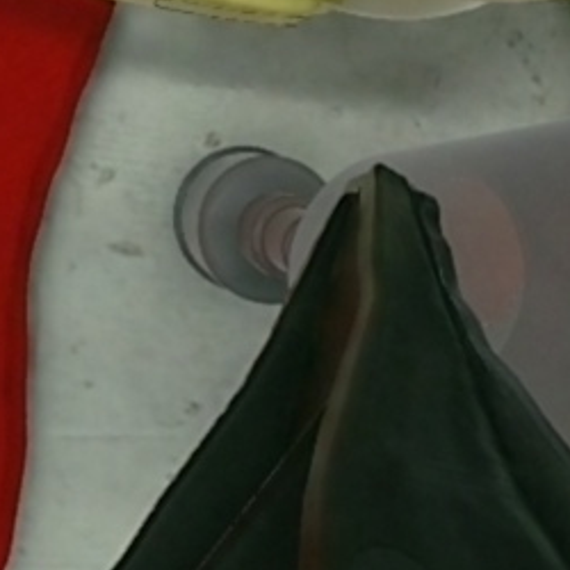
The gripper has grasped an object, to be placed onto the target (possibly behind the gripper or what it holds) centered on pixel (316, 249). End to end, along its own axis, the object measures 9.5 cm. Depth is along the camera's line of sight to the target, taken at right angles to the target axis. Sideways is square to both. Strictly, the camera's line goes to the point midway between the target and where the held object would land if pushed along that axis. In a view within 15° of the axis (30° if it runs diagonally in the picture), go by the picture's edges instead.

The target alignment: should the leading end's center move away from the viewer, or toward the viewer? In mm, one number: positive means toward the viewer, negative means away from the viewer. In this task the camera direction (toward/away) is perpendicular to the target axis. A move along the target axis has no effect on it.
+10.1
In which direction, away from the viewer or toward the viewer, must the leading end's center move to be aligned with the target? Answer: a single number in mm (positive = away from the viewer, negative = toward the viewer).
-10.1
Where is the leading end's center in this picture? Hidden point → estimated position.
(413, 277)
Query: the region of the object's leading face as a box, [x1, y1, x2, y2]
[289, 150, 523, 401]
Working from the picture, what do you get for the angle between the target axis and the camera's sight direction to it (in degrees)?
18 degrees
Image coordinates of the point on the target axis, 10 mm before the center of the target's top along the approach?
(330, 254)
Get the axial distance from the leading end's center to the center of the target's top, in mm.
31.2 mm
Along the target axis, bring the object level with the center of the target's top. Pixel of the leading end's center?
(358, 257)
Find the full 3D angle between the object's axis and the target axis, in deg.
4 degrees
